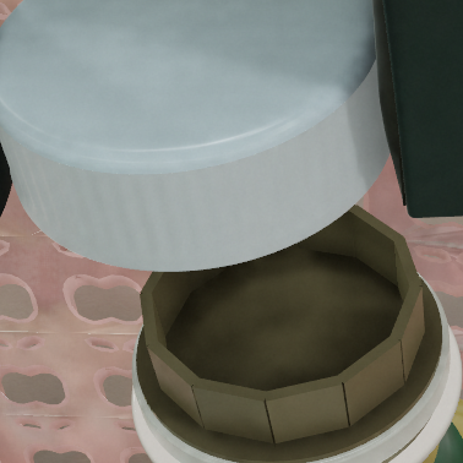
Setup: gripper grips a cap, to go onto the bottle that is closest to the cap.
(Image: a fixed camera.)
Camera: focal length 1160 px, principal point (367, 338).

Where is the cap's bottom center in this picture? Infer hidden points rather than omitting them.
(205, 137)

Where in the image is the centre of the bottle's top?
(279, 288)

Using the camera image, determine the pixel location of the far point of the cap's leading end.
(185, 33)

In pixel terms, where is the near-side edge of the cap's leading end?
(230, 267)

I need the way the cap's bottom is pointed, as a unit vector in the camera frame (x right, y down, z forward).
[0.08, 0.66, 0.75]

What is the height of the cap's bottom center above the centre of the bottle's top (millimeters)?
23.3 mm

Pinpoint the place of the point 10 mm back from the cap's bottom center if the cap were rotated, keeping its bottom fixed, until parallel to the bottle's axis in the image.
(186, 54)

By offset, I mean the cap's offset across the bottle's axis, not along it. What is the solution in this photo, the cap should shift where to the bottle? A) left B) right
B

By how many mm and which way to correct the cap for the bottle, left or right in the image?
4.5 mm right

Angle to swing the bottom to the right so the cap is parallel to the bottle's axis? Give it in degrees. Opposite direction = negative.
0

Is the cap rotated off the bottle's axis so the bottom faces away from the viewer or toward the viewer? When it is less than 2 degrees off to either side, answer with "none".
none

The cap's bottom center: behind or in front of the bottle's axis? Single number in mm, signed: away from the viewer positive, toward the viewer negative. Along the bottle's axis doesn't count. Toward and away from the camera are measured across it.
-0.2
